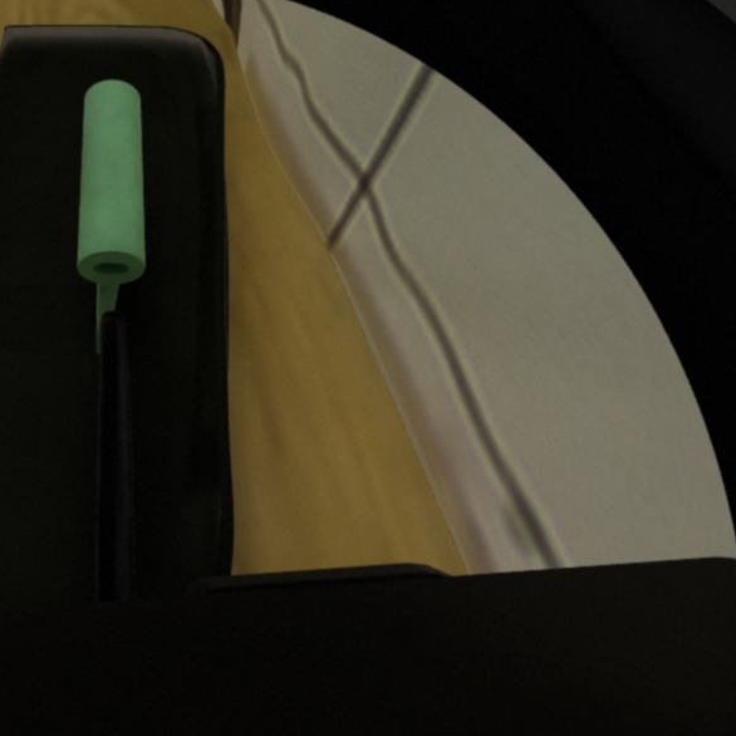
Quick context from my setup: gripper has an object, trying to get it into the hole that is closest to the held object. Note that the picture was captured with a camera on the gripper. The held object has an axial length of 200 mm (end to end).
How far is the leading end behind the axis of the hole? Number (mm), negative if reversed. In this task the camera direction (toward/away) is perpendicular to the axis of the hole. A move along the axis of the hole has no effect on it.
2

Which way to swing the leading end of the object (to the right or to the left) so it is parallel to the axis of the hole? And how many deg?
0°

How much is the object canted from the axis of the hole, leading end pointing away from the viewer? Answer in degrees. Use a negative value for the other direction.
-15

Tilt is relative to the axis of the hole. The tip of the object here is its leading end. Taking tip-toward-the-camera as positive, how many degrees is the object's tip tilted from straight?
15 degrees

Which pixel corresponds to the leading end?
(112, 311)

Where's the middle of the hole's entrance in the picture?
(111, 268)

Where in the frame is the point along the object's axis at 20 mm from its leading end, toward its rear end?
(112, 420)

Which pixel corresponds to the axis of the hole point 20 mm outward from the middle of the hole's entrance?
(110, 365)

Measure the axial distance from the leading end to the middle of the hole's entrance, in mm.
8

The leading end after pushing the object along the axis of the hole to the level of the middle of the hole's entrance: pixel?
(112, 272)

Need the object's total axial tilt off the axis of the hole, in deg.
15
